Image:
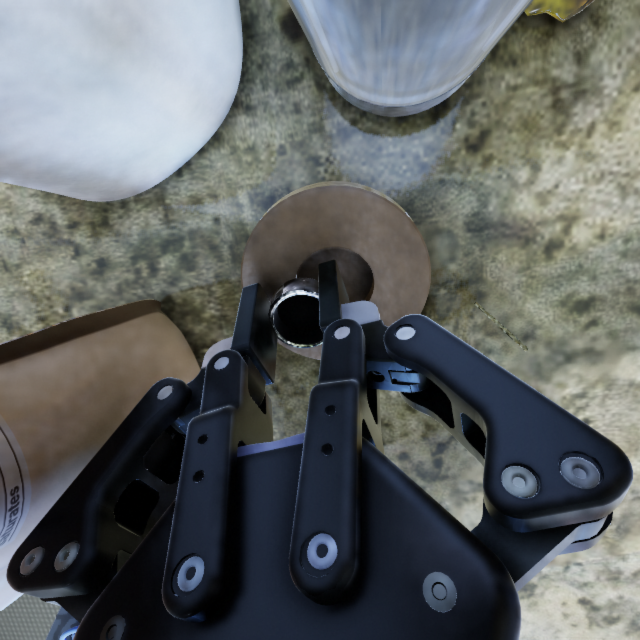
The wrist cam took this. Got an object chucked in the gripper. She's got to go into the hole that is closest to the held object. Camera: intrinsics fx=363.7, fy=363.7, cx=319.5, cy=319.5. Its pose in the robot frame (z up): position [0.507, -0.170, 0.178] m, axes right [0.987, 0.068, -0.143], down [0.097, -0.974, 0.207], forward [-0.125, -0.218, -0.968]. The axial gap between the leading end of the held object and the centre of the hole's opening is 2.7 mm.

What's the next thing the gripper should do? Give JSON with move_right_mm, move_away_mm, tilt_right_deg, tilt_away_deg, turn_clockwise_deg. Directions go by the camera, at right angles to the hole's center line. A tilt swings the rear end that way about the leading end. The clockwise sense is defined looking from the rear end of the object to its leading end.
{"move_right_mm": 11.8, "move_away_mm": -10.6, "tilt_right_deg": -2, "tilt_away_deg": -2, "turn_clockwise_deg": 0}

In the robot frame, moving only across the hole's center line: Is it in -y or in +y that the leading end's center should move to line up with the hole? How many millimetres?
9.5 mm +y

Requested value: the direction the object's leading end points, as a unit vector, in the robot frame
[-0.15, 0.34, -0.93]

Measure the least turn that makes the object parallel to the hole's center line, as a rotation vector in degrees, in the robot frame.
[-2, -2, 0]

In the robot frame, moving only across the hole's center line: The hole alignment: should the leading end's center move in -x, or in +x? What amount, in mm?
12.6 mm +x

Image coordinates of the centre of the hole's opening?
[334, 285]

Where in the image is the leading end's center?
[304, 306]

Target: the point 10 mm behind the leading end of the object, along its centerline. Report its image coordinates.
[302, 319]

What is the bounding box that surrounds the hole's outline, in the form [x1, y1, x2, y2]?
[295, 247, 374, 319]

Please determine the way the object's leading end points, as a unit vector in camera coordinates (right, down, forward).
[0.01, -0.54, 0.84]

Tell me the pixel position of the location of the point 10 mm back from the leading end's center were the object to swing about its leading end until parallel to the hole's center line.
[301, 318]

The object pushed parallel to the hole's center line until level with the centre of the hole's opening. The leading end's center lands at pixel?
[304, 304]
